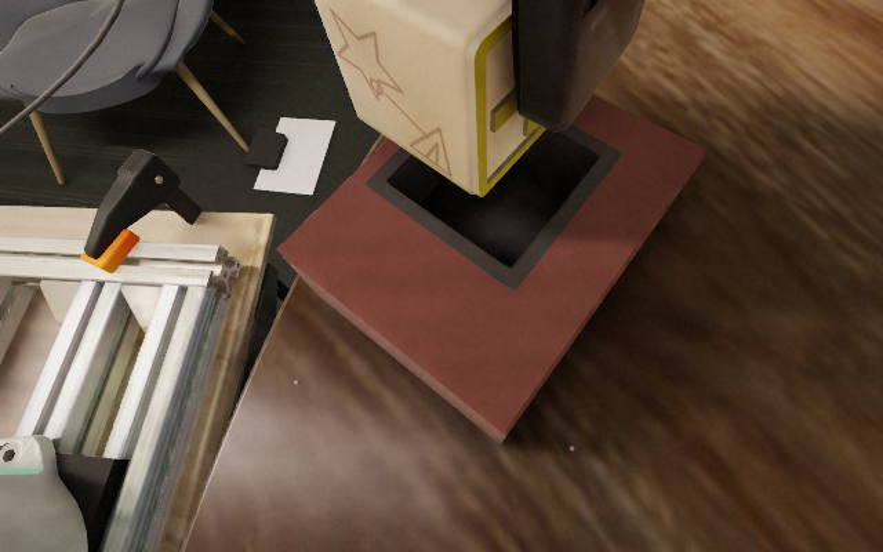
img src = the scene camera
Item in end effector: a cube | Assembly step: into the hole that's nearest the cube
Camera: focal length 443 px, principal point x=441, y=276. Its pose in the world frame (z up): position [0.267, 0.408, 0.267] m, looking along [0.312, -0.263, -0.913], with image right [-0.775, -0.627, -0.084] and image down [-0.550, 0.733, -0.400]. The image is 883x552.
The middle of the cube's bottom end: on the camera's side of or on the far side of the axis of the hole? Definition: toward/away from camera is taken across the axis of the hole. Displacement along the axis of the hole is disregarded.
far side

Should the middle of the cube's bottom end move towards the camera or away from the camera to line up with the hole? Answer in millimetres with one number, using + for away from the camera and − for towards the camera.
-7

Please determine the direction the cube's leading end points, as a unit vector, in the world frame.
[-0.01, 0.02, -1.00]

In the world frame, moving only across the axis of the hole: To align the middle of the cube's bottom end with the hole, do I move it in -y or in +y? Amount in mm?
+y, 2 mm

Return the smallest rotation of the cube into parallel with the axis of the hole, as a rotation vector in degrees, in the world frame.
[-1, 0, 0]

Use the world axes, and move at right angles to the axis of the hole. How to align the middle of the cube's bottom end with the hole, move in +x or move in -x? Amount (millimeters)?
-x, 8 mm
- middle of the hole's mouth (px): x=492, y=168
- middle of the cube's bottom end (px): x=465, y=107
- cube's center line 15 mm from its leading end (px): x=462, y=35
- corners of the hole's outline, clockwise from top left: x=477, y=87, x=603, y=153, x=510, y=268, x=382, y=183
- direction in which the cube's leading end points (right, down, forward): [0.08, 0.42, 0.91]
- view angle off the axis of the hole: 37 degrees
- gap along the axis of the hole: 10 mm
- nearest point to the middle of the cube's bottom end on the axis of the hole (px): x=493, y=134
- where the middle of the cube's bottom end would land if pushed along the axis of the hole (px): x=466, y=142
